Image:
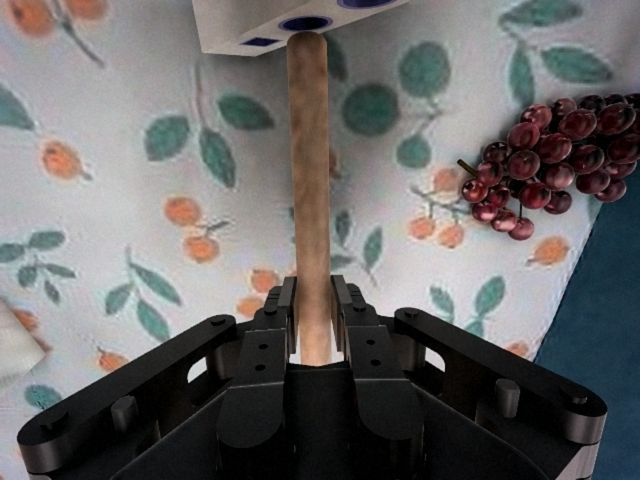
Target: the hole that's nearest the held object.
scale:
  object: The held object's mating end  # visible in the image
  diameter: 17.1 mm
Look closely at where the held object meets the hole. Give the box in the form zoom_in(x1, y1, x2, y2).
zoom_in(220, 0, 420, 200)
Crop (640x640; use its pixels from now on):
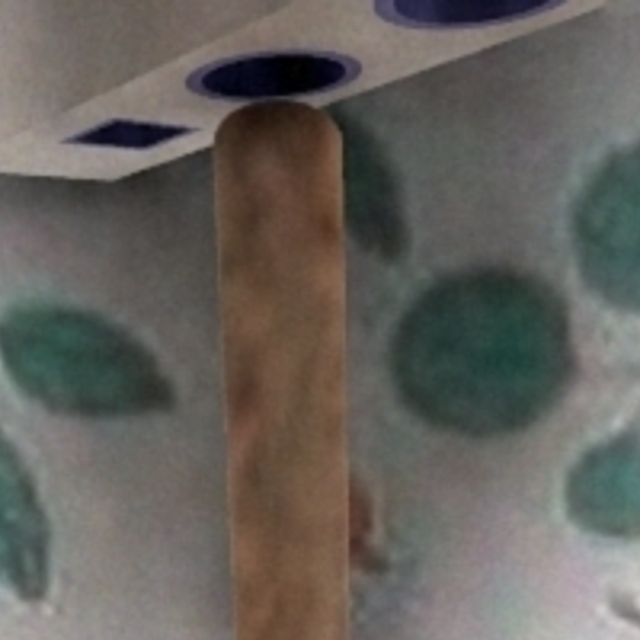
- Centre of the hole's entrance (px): [273, 77]
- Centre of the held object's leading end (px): [276, 109]
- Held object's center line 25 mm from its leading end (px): [282, 315]
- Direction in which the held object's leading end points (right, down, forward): [-0.02, -0.97, -0.25]
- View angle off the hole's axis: 77 degrees
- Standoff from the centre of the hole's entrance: 2.1 mm
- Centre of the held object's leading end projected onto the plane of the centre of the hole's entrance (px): [275, 89]
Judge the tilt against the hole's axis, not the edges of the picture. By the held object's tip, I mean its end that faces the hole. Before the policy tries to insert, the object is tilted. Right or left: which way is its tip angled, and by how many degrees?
Right, 3 degrees
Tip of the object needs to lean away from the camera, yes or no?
No
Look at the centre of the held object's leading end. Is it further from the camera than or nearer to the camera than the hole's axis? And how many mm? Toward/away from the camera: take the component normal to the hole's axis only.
5.6 mm further
